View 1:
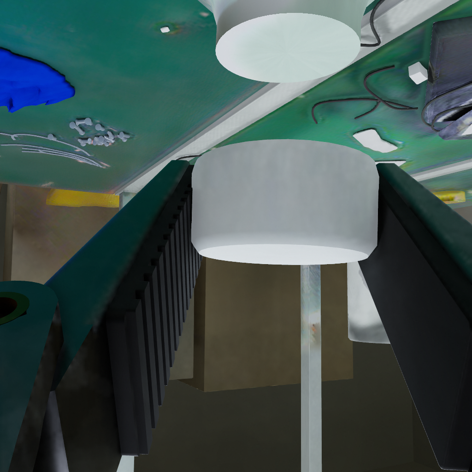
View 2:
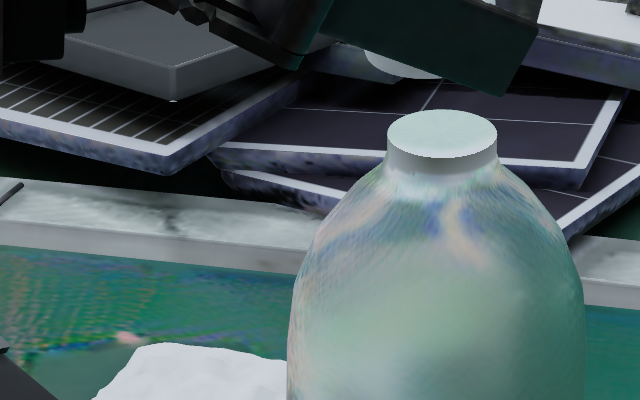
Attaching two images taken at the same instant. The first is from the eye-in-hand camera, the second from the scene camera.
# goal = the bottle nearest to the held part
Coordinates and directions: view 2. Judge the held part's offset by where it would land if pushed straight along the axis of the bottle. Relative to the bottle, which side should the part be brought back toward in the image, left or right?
Right
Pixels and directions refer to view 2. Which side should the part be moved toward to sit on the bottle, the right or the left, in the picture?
right
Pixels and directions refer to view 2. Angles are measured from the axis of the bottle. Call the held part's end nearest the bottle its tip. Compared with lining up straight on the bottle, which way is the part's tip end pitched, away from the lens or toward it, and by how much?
Away from the lens, 2.1°
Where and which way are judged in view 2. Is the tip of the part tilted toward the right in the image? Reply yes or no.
yes
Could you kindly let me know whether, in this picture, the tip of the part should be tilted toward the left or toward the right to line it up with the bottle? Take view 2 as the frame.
The tip should be tilted toward the left.
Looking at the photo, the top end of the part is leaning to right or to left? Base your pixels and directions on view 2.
left
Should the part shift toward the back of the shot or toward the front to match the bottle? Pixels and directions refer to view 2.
Toward the back
